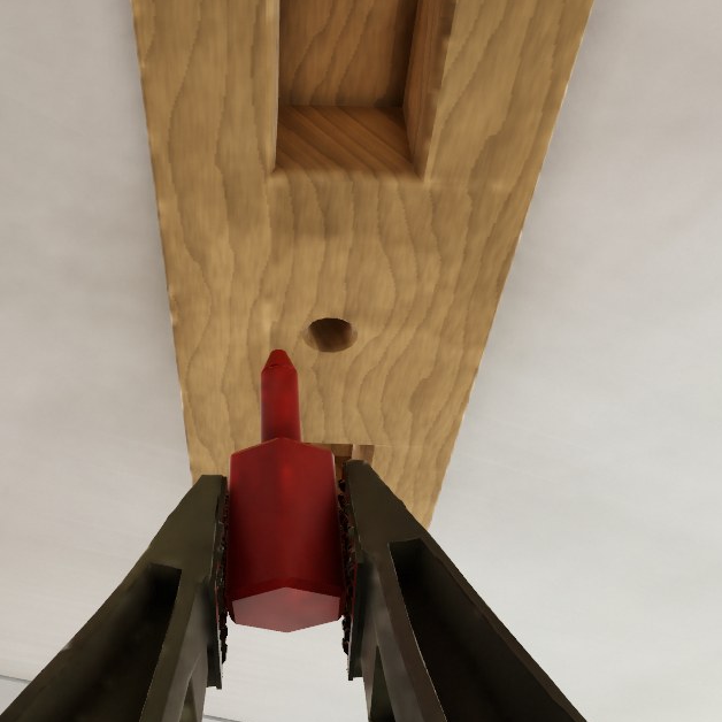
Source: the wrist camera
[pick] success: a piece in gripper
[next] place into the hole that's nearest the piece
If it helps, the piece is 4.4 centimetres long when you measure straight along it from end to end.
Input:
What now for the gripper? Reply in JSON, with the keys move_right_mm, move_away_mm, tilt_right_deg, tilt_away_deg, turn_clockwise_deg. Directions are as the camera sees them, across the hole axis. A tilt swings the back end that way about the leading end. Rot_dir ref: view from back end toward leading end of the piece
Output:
{"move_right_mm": 10.1, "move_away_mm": 3.7, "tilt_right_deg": -3, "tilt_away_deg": 0, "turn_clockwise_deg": 0}
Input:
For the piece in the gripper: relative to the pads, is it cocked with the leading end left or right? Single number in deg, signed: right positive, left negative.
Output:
-0.4
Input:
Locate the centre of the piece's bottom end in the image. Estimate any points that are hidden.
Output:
x=278, y=353
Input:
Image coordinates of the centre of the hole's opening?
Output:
x=330, y=335
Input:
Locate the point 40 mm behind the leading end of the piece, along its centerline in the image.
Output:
x=285, y=580
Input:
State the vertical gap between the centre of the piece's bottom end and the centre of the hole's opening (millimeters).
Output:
7.1 mm
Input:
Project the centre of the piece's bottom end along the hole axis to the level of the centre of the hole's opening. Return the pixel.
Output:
x=279, y=323
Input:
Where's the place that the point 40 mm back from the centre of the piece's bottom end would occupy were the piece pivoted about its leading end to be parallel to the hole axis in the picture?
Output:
x=270, y=580
